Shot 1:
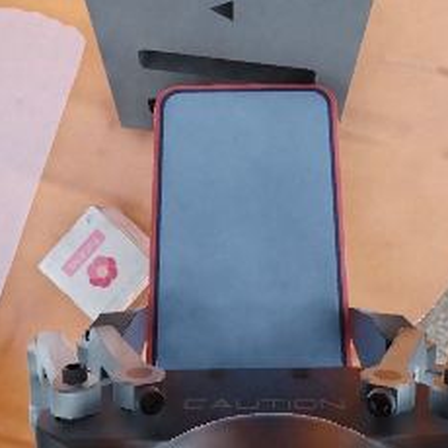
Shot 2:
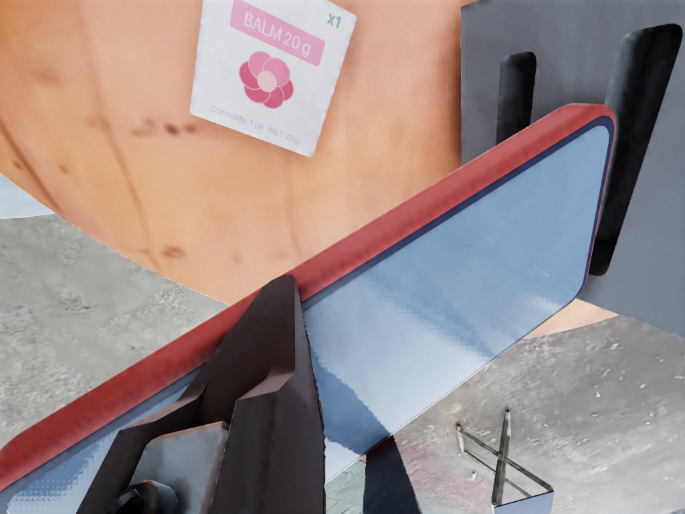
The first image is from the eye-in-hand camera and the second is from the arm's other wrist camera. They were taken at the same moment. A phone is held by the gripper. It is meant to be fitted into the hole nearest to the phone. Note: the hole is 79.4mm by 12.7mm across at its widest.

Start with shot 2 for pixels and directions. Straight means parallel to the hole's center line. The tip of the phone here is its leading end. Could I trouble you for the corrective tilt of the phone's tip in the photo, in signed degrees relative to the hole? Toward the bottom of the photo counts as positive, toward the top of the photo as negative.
+13°

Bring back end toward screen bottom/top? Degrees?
Toward screen top, 13°

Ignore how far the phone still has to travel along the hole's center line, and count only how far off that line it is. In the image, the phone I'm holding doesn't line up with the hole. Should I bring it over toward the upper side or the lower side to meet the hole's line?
upper

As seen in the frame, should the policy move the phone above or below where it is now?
Above

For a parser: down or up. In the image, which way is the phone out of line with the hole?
down

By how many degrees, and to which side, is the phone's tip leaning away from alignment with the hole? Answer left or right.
7 degrees, right

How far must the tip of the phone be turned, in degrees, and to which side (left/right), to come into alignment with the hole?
7 degrees, left

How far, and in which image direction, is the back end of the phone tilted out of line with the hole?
7° to the left
